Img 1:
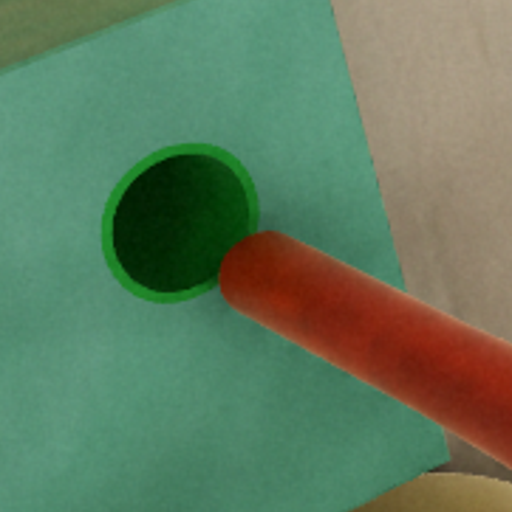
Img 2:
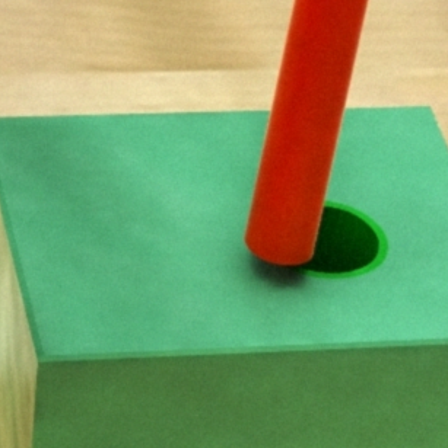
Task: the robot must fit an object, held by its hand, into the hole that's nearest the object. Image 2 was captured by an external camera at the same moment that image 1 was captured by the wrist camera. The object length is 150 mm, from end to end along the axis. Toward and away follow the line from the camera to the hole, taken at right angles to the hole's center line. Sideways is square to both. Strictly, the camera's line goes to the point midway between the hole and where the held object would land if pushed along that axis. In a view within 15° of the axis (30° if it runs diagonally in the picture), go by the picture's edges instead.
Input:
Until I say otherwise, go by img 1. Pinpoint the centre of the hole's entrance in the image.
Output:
(181, 223)
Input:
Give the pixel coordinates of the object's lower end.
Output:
(262, 273)
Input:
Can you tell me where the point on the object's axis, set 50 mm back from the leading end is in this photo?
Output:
(472, 383)
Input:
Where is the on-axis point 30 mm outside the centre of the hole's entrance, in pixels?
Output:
(313, 300)
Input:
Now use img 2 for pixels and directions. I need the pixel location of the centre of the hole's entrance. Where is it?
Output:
(323, 238)
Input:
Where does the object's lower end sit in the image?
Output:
(278, 245)
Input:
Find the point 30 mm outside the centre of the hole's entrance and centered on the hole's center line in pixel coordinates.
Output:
(348, 46)
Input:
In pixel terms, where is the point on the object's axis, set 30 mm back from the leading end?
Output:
(321, 43)
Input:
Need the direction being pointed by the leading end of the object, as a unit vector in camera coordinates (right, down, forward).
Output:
[-0.19, 0.83, 0.52]
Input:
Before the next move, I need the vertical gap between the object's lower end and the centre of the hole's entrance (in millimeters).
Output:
3.4 mm
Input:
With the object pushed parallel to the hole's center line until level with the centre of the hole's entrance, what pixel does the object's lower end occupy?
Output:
(276, 266)
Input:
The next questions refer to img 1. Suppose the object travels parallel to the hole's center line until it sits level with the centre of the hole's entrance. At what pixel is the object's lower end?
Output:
(248, 265)
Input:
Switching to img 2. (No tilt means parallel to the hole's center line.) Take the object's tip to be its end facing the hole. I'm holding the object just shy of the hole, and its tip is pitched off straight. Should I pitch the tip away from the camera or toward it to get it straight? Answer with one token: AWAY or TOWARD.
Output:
AWAY
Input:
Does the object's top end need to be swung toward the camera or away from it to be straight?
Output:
The top end needs to be swung toward the camera.
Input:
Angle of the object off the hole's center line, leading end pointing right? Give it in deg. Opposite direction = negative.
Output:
-4
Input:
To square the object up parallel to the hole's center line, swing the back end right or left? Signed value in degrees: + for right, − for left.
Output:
-4
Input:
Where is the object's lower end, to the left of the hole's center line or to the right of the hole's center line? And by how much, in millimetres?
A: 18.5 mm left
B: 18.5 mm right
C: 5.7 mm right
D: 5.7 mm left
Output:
D
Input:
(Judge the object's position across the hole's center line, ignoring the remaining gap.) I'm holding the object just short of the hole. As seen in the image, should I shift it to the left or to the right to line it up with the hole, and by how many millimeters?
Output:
To the right, 5.7 mm
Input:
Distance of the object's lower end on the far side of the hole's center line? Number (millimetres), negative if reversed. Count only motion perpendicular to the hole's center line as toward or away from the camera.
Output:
-7.7
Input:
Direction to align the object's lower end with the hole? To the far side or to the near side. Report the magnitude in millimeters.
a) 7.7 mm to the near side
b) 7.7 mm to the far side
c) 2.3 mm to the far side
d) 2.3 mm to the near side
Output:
b
